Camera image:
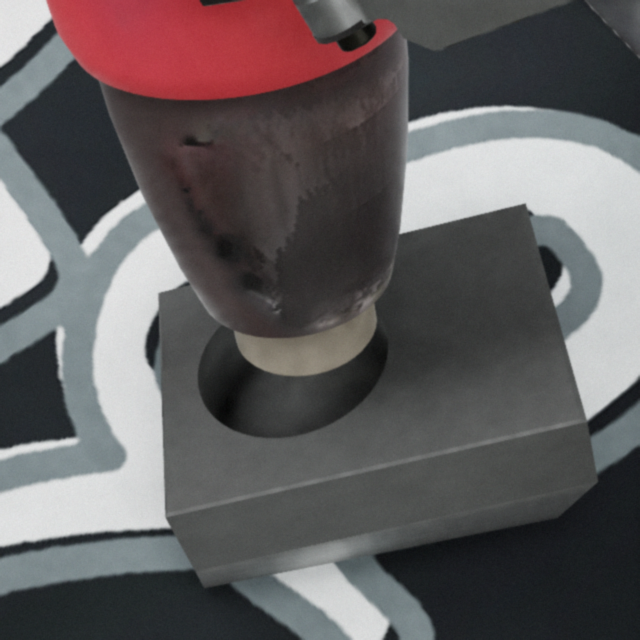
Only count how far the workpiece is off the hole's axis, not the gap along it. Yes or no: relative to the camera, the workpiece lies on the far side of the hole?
No
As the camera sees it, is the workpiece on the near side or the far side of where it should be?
the near side
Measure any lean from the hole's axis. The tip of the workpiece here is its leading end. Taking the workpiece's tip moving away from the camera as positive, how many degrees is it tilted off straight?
-6.1°
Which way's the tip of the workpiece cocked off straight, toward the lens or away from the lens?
Toward
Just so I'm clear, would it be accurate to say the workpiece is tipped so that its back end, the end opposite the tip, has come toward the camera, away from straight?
No
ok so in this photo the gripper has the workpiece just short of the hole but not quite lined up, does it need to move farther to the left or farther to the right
farther to the left
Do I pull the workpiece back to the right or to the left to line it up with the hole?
left
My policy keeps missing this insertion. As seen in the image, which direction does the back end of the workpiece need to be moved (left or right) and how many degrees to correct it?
Left, 7.4 degrees
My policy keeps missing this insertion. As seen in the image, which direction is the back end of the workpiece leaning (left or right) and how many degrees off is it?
Right, 7.4 degrees
